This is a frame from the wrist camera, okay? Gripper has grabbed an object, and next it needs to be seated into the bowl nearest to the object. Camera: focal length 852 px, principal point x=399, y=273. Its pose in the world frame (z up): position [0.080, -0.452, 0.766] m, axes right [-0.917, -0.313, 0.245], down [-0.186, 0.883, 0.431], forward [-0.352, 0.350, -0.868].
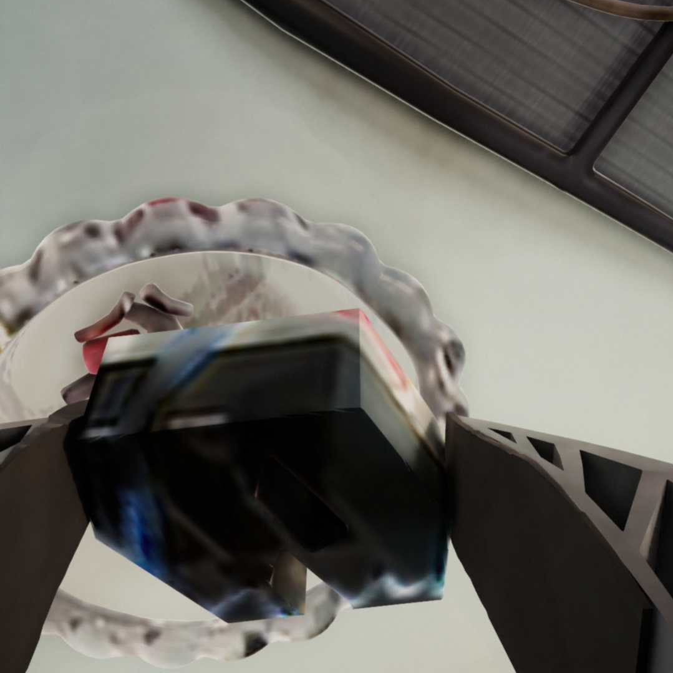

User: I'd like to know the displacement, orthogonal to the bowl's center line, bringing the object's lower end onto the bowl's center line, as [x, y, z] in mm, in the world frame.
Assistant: [6.6, 15.2, 0.0]
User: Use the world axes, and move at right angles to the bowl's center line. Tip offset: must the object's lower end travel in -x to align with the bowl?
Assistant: no
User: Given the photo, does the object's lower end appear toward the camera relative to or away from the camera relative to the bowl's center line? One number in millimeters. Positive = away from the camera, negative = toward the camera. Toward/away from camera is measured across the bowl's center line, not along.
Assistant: -12
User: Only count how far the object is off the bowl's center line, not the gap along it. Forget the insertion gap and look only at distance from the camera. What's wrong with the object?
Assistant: Too close to the camera.
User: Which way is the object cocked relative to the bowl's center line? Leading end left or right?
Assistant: right
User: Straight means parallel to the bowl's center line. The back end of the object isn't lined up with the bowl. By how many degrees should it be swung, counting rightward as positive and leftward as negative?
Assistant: +9°
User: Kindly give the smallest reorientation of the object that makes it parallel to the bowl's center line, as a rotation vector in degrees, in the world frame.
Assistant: [17, -4, 0]
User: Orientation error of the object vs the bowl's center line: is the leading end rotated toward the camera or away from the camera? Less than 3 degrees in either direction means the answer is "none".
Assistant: toward
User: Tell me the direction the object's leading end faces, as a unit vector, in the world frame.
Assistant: [-0.06, -0.29, -0.95]
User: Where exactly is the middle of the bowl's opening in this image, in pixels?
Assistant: x=213, y=468
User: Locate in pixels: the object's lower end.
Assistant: x=286, y=434
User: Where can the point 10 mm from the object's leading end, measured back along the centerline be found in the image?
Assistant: x=285, y=491
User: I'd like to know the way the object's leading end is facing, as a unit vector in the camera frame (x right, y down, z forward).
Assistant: [-0.09, -0.66, 0.75]
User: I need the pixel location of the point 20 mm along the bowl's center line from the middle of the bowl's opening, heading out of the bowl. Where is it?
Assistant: x=221, y=557
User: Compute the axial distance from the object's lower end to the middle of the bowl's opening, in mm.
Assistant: 10
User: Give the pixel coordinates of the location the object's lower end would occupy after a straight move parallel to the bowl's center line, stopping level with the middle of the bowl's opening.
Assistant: x=277, y=395
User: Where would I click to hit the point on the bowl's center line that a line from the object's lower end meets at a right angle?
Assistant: x=217, y=511
